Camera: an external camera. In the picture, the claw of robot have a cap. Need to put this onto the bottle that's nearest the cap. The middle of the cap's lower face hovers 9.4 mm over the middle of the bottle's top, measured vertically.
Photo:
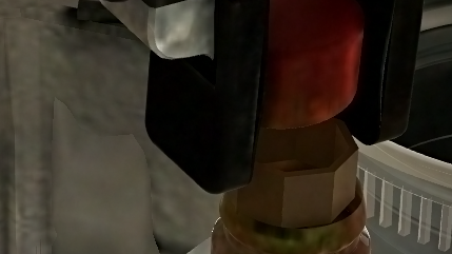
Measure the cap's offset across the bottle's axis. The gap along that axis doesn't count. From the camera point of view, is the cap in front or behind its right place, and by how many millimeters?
Behind, 1.5 mm
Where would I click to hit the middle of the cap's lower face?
(281, 85)
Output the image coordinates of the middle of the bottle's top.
(291, 141)
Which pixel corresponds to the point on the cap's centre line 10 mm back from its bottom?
(284, 31)
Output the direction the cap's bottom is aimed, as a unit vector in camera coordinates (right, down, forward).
[-0.01, 0.85, 0.53]
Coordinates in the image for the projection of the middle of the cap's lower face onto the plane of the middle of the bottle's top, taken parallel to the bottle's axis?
(278, 135)
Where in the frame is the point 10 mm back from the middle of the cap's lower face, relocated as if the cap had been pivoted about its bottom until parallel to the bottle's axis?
(285, 31)
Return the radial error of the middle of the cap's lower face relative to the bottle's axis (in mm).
2.7
